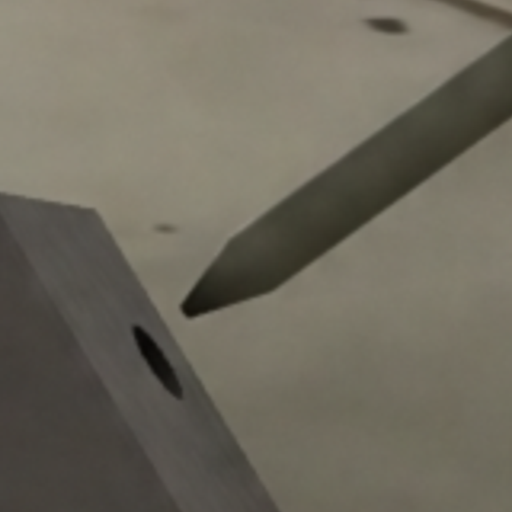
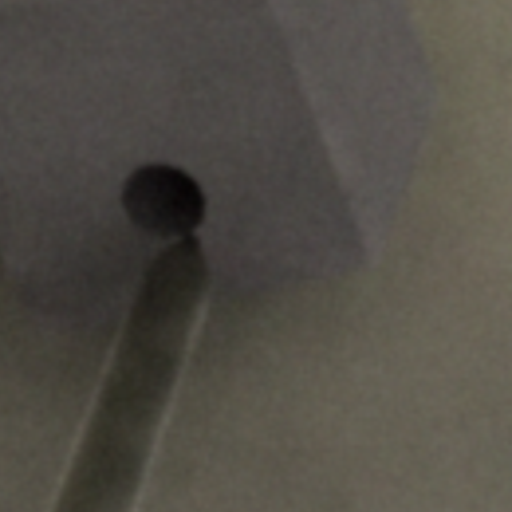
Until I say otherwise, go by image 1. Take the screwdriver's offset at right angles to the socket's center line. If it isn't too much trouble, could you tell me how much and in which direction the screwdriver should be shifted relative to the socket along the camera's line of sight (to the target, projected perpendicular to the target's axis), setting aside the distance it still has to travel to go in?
2 mm toward the camera
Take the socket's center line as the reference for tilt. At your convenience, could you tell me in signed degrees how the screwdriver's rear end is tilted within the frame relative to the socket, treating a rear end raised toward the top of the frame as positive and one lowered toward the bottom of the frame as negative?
+5°
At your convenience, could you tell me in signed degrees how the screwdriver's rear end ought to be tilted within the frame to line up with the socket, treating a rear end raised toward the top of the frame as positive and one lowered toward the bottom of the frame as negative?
-5°
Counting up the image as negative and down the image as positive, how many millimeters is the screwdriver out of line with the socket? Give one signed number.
-2 mm
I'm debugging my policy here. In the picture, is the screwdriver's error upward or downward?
Upward
